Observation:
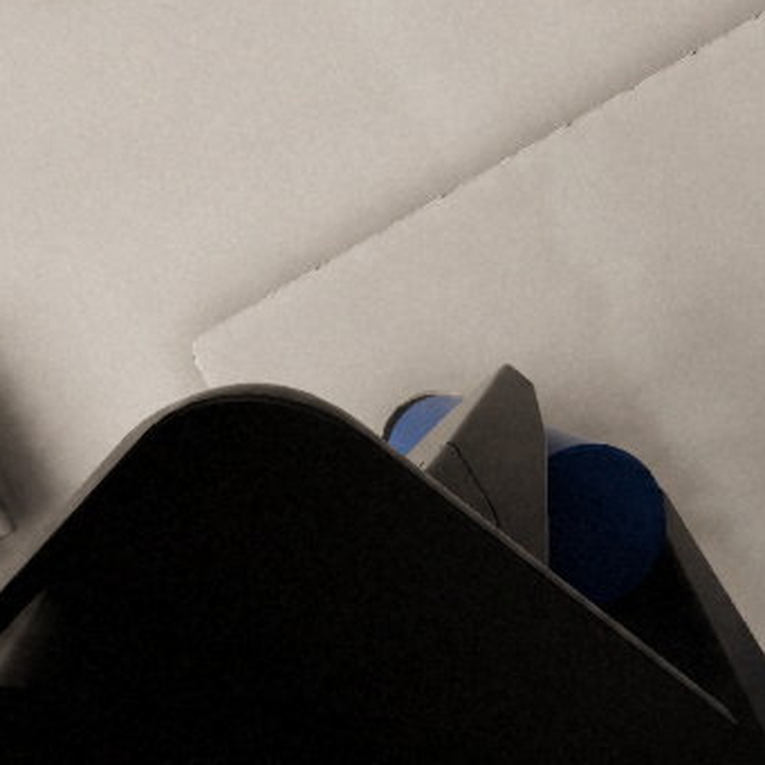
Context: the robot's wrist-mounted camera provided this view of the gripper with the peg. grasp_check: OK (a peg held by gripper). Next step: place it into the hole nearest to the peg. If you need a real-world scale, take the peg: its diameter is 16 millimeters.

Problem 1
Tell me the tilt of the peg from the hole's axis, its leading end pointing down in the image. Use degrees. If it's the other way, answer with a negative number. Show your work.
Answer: Leading end at (443, 453)
30 mm back along its center line: (520, 492)
If it were straight, that would be at (457, 458)
The difference has a component of 34.2 px down in the image
At about 9.12 px/mm, that's 34.2 / 9.12 = 3.8 mm
Its back end leans asin(3.8 / 30) = 7° that way, so its leading end points up in the image
Answer: -7
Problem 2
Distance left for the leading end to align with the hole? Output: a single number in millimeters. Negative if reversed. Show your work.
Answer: Leading end at (443, 453), hole at (439, 450)
Gap along the axis ≈ 7.5 mm
Pushed straight in, it lands at (440, 452)
Its miss has a component of 0.7 px right
Scale that way ≈ 7.06 px/mm
Offset = 0.7 / 7.06 = 0.1 mm
Answer: 0.1
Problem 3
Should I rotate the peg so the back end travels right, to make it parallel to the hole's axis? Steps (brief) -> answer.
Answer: Leading end at (443, 453)
30 mm back along its center line: (520, 492)
If it were straight, that would be at (457, 458)
The difference has a component of 63.0 px right
At about 9.12 px/mm, that's 63.0 / 9.12 = 6.9 mm
Its back end leans asin(6.9 / 30) = 13° that way, so its leading end points left
Answer: No
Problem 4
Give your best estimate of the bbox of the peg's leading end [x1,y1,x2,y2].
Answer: [386, 394, 499, 511]
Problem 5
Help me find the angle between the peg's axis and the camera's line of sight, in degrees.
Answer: 18°
